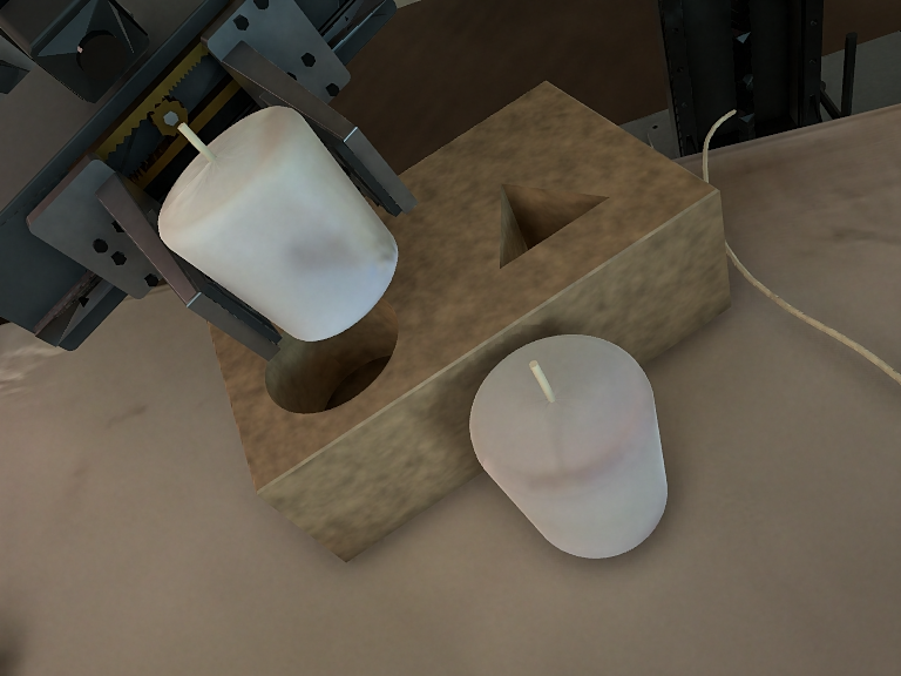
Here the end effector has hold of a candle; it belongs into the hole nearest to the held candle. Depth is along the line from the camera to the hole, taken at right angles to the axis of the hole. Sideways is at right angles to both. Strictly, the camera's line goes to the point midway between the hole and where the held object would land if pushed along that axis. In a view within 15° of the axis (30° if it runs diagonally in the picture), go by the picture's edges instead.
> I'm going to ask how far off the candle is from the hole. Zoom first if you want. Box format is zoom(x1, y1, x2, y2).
zoom(110, 0, 600, 490)
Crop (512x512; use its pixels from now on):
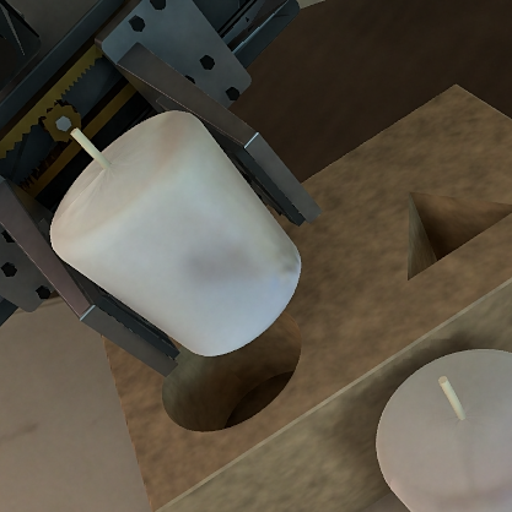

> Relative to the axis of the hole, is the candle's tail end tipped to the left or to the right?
left

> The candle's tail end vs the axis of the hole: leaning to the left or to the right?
left

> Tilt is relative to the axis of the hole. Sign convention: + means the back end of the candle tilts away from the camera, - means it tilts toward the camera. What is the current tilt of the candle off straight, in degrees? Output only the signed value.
+6.8
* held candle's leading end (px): (244, 299)
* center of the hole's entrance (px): (230, 364)
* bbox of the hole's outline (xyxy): [161, 304, 301, 431]
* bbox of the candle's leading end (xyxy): [188, 243, 304, 359]
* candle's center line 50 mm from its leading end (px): (74, 133)
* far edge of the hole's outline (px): (202, 325)
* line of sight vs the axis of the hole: 49.1°
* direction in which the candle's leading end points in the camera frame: [0.52, 0.56, 0.64]

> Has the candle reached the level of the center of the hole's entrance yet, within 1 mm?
no
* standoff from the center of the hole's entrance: 14.8 mm
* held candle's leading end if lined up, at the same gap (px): (198, 327)
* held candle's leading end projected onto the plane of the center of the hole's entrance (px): (273, 338)
